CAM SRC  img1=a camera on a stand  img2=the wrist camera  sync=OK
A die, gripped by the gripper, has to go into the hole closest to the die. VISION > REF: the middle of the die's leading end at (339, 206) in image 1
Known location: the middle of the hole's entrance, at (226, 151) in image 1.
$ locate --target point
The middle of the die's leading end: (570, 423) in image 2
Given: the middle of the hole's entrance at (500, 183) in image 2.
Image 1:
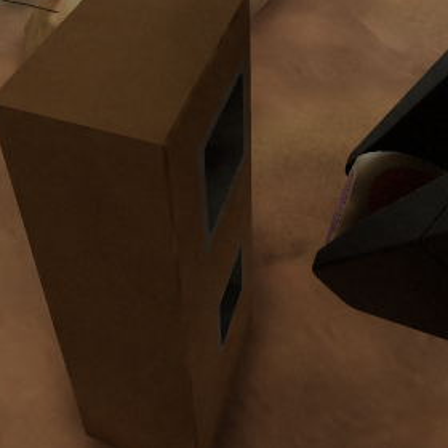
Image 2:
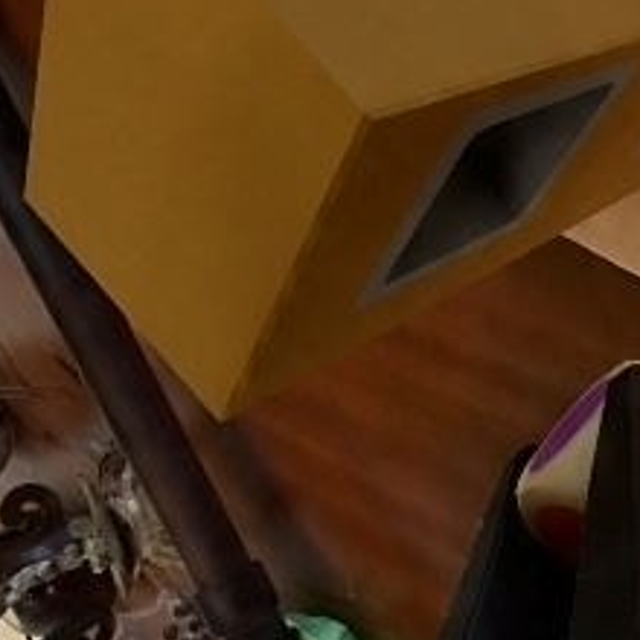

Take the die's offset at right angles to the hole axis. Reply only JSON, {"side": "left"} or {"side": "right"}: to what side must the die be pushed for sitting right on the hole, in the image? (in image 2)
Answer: {"side": "right"}

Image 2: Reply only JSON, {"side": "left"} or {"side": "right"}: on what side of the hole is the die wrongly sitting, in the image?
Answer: {"side": "left"}

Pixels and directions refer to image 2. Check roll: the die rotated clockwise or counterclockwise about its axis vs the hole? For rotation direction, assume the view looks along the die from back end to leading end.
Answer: Counterclockwise

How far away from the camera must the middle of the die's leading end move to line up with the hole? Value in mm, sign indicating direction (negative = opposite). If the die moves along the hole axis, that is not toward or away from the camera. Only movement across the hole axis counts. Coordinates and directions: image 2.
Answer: -4.2

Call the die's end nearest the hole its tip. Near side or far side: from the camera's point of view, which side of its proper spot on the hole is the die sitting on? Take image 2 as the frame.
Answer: Far side

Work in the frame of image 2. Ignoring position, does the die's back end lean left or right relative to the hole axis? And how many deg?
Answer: Right, 6 degrees

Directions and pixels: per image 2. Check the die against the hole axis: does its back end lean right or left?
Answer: Right

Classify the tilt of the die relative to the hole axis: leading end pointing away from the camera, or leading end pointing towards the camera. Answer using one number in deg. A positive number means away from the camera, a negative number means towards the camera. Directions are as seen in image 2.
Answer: -10

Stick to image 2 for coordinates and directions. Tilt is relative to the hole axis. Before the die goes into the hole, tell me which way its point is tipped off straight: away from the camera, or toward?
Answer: Toward
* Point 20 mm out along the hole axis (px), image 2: (614, 309)
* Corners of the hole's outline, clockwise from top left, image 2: (474, 131), (619, 79), (518, 218), (378, 288)
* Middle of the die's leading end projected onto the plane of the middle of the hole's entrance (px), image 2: (426, 261)
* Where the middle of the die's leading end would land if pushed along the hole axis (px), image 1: (207, 172)

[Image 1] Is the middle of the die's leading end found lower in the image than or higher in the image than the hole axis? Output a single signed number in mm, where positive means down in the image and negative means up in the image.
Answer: 5.2

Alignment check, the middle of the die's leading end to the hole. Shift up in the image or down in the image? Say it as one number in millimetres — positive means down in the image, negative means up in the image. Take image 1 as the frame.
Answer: -5.2

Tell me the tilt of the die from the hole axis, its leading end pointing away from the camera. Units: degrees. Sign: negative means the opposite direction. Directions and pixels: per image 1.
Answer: -7

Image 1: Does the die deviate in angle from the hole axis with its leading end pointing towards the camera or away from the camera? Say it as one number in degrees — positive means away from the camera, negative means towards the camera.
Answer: -7
